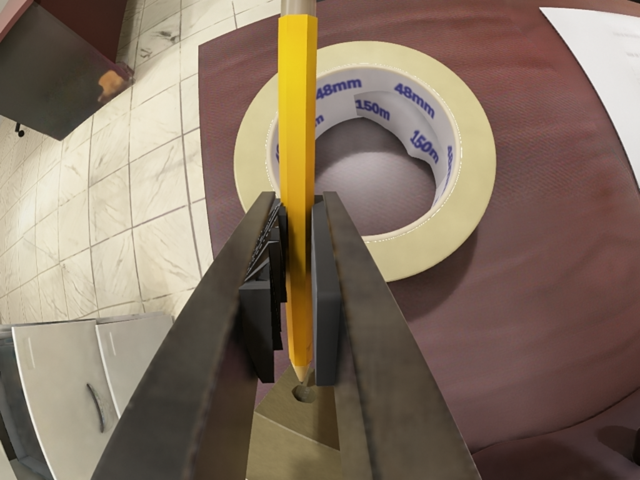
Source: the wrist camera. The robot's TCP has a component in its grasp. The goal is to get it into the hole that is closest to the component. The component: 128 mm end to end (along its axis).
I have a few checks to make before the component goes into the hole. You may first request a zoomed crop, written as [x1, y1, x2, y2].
[260, 310, 370, 420]
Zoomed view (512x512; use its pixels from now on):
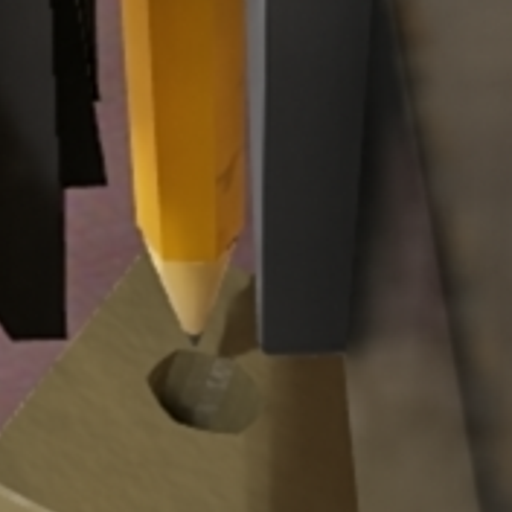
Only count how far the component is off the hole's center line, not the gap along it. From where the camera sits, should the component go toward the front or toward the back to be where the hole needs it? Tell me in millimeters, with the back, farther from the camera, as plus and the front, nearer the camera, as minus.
+0.7 mm
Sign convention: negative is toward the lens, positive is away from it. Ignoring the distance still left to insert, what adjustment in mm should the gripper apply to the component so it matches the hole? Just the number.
0.7
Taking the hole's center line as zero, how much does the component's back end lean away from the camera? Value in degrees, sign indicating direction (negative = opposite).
-18
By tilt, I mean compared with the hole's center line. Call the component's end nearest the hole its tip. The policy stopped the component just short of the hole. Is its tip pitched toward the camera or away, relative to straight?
Its tip is pitched away from the camera.
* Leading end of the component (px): (194, 343)
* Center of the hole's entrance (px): (206, 391)
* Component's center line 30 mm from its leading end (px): (186, 113)
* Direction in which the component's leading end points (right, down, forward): [-0.02, 0.86, 0.51]
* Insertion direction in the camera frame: [-0.29, 0.92, 0.26]
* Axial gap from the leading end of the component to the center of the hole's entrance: 5.6 mm
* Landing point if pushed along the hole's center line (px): (178, 387)
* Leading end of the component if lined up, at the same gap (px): (223, 348)
